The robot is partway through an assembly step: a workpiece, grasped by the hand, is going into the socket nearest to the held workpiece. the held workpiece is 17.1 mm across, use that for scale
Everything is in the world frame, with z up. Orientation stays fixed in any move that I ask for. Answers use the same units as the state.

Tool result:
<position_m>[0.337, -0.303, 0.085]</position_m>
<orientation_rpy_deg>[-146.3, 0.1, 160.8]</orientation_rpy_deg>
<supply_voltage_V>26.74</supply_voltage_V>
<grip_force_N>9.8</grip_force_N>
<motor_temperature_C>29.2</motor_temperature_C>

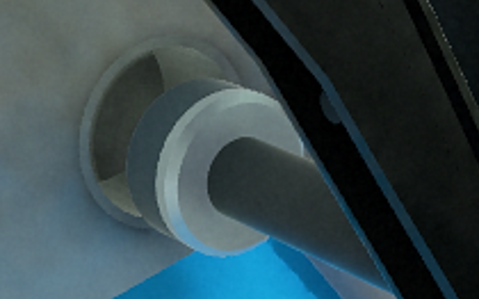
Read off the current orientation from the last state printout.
[-146.3, 0.1, 160.8]
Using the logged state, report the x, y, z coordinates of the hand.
[0.337, -0.303, 0.085]
